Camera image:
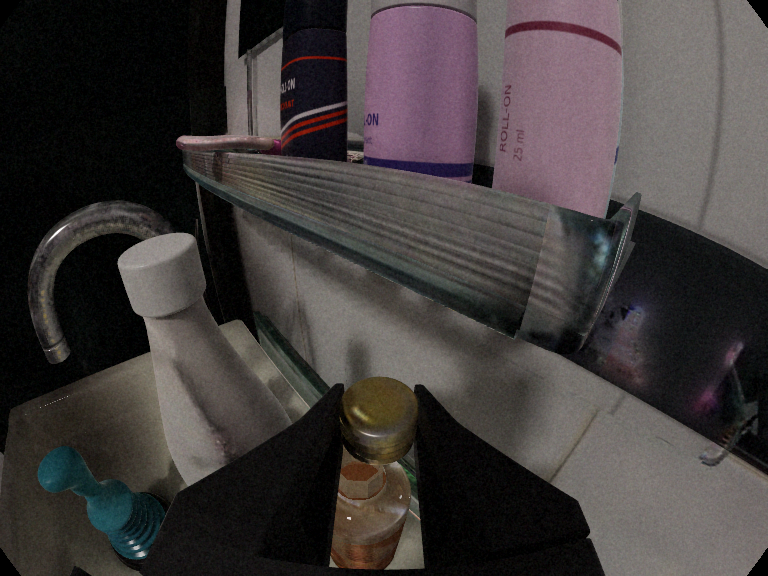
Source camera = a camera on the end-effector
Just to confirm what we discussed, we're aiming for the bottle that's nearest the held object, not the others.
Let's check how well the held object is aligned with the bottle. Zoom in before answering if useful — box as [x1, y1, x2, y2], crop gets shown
[290, 350, 450, 510]
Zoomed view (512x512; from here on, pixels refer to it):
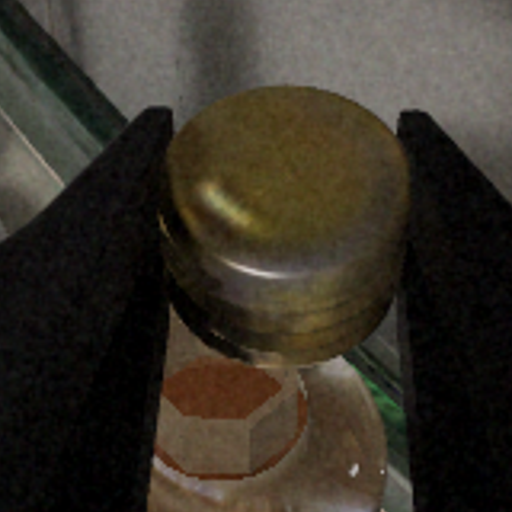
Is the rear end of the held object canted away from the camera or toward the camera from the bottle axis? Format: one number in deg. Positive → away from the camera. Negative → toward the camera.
-5
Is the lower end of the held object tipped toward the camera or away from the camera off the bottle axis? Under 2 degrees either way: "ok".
away
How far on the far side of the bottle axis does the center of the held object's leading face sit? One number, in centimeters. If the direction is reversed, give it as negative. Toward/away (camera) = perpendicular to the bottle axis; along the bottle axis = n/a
0.24
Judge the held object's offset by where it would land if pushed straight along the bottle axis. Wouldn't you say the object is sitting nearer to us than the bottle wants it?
No
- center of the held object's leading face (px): (280, 264)
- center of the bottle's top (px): (216, 359)
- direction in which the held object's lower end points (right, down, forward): [-0.04, 0.83, 0.55]
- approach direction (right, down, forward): [-0.03, 0.87, 0.49]
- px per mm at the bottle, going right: 8.2
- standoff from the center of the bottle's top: 1.73 cm
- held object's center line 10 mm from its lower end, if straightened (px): (281, 211)
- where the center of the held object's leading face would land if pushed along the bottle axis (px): (279, 342)
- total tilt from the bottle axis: 5 degrees
